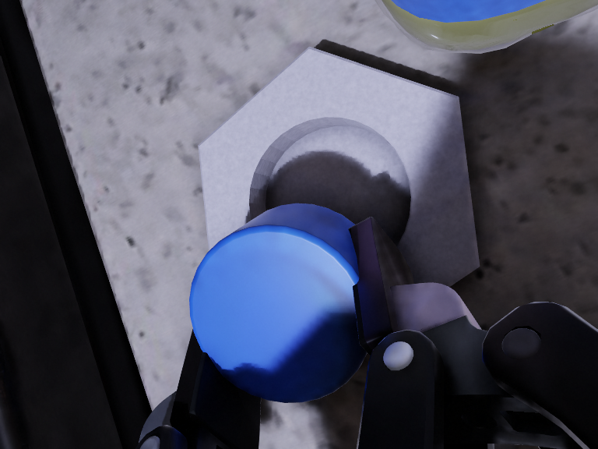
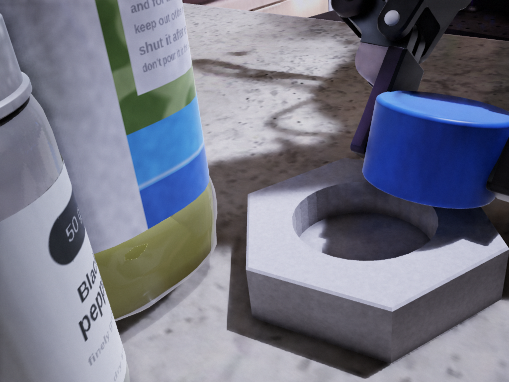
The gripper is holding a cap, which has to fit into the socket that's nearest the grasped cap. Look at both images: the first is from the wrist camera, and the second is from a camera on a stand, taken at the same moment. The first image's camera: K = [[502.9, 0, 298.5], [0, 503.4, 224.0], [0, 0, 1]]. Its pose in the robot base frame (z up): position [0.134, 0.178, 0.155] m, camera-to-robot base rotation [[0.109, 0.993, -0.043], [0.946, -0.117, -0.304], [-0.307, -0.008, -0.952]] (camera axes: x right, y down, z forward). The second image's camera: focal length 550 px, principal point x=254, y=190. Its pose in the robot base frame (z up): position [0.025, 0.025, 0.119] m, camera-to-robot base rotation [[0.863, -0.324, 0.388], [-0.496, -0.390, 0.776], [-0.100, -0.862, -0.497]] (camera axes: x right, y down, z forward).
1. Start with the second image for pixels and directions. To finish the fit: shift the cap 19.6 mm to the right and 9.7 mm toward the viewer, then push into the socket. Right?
Not yet. That move goes the wrong way. Tilt the cap's back end 9° to the left and 11° toward the viewer, pivoting on its leading end. Shift the cap 19.6 mm to the left and 9.7 mm toward the viewer. Then guide it straight in.
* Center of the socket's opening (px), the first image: x=325, y=200
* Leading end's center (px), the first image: x=304, y=279
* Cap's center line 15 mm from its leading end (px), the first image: x=289, y=300
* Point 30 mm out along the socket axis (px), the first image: x=291, y=193
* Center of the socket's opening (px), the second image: x=363, y=217
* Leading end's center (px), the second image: x=426, y=183
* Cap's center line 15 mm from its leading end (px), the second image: x=436, y=139
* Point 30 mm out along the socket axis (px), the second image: x=363, y=132
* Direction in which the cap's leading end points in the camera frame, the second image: [-0.10, 0.92, 0.37]
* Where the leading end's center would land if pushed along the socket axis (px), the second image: x=425, y=203
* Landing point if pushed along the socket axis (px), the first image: x=312, y=276
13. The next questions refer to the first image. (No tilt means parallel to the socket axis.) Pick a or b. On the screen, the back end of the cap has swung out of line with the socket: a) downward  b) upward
a
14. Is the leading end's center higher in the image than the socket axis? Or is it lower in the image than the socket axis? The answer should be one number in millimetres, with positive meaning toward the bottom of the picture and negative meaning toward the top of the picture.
21.1
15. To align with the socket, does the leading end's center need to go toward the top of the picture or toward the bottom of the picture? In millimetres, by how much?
Up, 21.1 mm
